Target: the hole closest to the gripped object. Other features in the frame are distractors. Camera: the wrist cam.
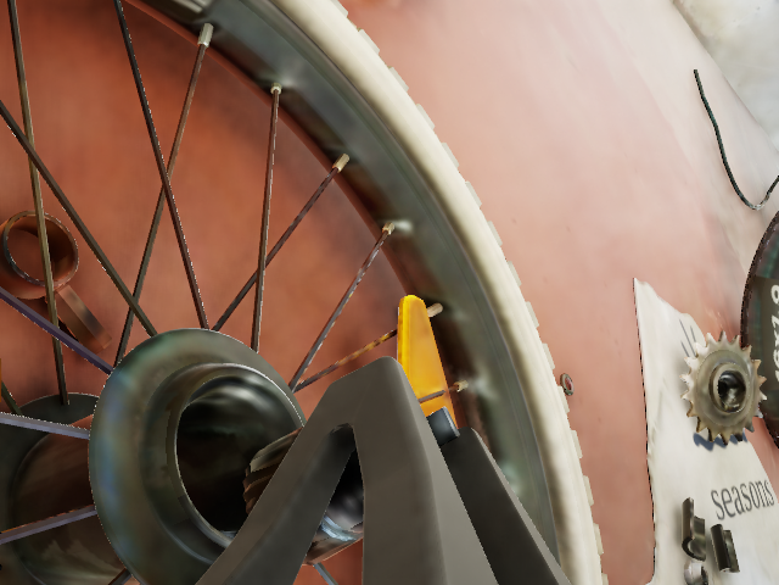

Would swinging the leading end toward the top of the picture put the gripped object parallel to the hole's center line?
yes

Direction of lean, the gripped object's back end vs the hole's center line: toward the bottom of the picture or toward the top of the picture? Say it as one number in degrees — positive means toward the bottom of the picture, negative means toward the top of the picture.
-11

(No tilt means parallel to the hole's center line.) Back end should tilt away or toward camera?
toward

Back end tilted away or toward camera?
away

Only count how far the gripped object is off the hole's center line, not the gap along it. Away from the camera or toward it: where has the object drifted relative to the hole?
Toward it

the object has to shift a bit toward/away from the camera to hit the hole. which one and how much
away, 3 mm

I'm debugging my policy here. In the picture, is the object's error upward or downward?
Downward

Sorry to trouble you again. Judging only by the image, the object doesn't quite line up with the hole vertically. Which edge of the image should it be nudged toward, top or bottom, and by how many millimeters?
Top, 12 mm
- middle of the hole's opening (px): (247, 454)
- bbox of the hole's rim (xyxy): [178, 372, 308, 542]
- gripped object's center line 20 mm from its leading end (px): (362, 465)
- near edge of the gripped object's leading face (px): (245, 521)
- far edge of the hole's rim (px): (304, 439)
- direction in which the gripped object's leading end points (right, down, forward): [-0.78, 0.50, 0.38]
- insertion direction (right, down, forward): [-0.76, 0.33, 0.56]
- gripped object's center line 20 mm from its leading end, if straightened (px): (359, 488)
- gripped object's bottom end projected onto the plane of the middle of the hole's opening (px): (254, 517)
